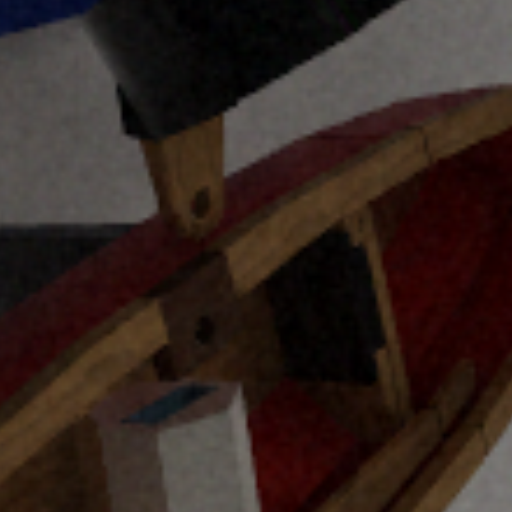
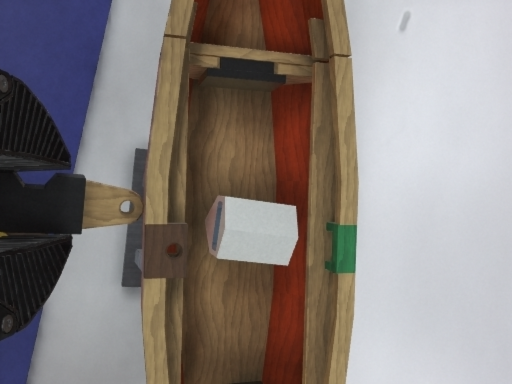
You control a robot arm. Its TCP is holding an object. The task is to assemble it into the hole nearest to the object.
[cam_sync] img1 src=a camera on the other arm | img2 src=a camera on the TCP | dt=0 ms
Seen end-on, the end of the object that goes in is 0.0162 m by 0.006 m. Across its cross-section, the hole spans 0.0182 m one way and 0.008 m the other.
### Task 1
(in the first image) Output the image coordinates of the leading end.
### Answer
(197, 234)

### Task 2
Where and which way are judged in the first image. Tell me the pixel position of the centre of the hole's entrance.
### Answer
(170, 404)

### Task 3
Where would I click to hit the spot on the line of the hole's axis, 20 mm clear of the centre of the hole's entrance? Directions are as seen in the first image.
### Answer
(154, 311)

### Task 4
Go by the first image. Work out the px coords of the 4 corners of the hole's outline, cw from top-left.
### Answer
(127, 419), (182, 386), (211, 389), (156, 422)

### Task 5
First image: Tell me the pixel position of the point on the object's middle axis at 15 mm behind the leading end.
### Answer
(187, 163)

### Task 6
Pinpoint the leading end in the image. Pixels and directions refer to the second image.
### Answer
(143, 207)

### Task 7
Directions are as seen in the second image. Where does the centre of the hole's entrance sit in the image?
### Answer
(217, 225)

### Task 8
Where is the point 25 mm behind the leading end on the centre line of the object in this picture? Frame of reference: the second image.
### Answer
(79, 204)

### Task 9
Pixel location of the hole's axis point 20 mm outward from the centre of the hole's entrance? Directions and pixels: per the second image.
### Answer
(173, 220)

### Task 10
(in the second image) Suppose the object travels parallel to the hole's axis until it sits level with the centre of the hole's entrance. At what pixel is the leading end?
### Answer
(223, 217)

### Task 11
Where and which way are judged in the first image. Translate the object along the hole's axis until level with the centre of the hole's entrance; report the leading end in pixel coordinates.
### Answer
(225, 400)

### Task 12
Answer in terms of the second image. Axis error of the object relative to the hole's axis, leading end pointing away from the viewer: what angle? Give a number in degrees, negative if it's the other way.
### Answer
+7

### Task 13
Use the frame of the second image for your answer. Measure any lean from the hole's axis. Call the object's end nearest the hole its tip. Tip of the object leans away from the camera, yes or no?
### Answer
Yes

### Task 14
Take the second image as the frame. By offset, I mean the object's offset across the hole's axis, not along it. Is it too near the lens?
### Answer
Yes

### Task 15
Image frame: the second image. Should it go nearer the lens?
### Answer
No

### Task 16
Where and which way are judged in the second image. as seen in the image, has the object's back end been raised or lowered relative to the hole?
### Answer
it's been lowered.

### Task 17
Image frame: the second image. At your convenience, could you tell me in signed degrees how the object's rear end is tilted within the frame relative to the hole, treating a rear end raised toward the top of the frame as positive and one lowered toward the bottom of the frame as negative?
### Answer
-4°

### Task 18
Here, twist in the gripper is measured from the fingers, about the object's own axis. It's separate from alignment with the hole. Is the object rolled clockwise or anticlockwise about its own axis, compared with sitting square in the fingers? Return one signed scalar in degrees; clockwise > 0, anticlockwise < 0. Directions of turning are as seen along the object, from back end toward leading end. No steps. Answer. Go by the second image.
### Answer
+12

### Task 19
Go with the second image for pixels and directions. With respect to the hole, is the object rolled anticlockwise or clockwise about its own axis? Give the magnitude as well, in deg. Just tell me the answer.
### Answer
9° clockwise

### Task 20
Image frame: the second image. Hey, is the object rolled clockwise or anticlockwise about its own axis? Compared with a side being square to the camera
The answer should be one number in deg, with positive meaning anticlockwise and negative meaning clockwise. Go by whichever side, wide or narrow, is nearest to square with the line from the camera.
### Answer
-12
